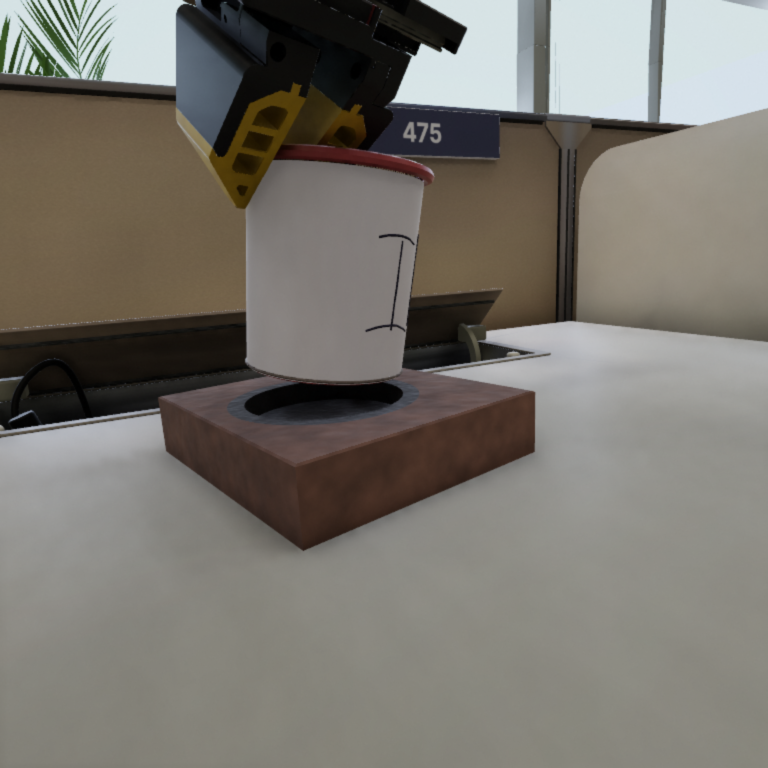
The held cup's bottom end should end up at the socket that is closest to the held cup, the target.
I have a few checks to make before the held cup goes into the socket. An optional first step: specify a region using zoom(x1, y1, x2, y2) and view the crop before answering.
zoom(70, 170, 430, 530)
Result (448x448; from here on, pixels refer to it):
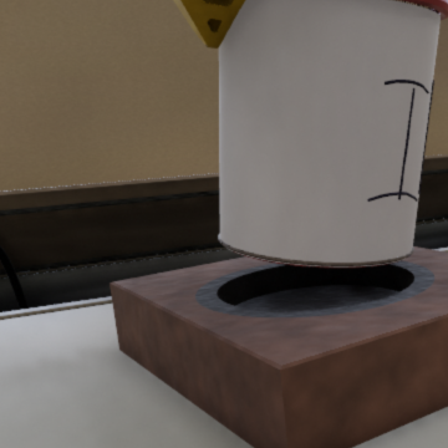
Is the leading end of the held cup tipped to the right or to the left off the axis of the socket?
left
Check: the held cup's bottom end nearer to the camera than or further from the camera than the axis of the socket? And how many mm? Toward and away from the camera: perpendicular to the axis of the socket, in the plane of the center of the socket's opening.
3.1 mm further
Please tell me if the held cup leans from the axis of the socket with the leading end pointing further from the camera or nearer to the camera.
further
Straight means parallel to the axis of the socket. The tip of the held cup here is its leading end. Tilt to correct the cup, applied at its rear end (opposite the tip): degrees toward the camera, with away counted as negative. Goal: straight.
-1.8°
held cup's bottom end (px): [317, 245]
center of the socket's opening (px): [317, 282]
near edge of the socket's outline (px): [318, 309]
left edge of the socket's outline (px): [217, 290]
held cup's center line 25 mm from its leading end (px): [321, 185]
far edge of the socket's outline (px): [315, 262]
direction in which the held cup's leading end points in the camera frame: [-0.08, 0.97, 0.24]
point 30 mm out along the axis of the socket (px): [311, 210]
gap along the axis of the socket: 14.8 mm
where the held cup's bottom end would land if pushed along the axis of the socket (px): [320, 280]
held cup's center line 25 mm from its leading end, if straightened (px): [312, 185]
